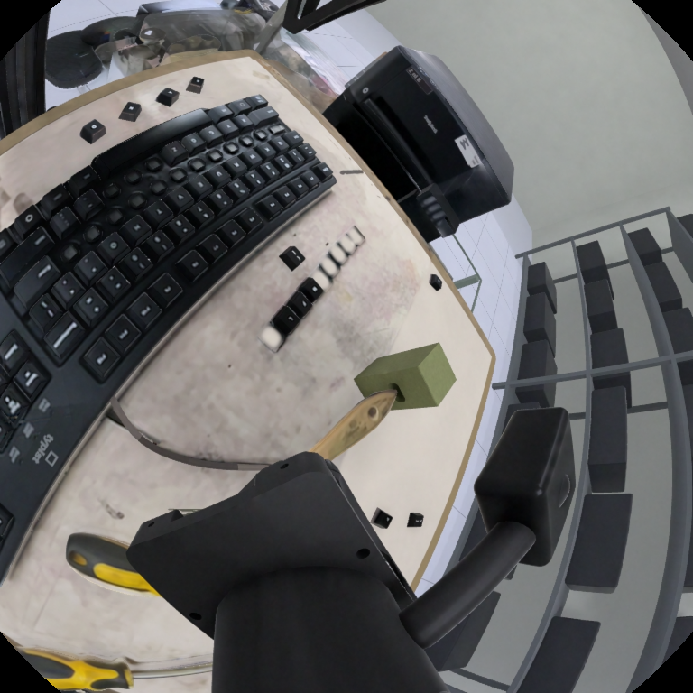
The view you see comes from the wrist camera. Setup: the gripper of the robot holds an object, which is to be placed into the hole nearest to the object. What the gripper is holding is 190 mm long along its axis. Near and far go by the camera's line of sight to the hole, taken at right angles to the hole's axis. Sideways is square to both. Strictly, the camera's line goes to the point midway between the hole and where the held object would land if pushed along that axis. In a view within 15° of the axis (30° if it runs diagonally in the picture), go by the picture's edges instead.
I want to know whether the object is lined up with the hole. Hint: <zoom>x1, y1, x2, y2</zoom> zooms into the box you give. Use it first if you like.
<zoom>340, 340, 440, 440</zoom>
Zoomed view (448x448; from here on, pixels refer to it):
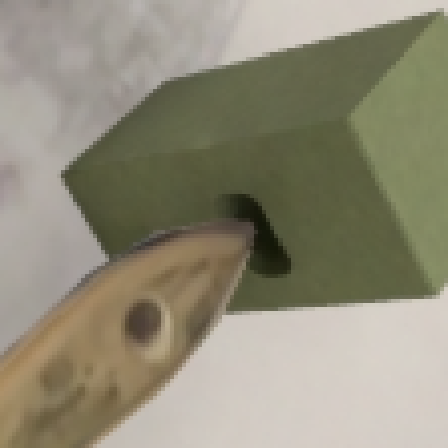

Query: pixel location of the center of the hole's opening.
[252, 235]

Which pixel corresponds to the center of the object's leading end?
[245, 227]

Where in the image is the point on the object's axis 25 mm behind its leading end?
[162, 303]

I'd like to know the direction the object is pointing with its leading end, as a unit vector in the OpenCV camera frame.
[0.65, -0.41, 0.64]

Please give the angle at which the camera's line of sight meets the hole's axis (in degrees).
51

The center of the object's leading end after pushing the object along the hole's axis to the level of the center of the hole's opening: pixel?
[251, 220]

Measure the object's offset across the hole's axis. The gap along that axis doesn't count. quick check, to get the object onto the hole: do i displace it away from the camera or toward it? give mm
away from the camera, 2.9 mm

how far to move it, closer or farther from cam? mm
farther, 2.9 mm
